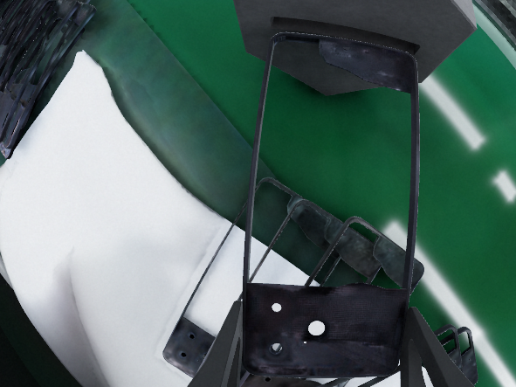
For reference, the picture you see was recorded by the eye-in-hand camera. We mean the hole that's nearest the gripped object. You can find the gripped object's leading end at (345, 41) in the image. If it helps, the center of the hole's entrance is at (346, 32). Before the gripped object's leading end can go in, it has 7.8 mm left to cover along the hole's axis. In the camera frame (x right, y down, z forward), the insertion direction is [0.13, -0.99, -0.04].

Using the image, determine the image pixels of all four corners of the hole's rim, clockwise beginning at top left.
(269, 16), (421, 45), (413, 55), (270, 28)

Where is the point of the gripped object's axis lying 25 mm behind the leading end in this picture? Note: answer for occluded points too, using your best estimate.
(344, 79)

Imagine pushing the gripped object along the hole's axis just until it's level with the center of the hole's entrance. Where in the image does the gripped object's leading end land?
(347, 30)

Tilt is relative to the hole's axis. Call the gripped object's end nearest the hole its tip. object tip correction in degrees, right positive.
3.1

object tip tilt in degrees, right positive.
-3.1

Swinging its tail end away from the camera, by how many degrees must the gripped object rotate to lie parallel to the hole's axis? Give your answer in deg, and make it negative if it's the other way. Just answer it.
+0.9
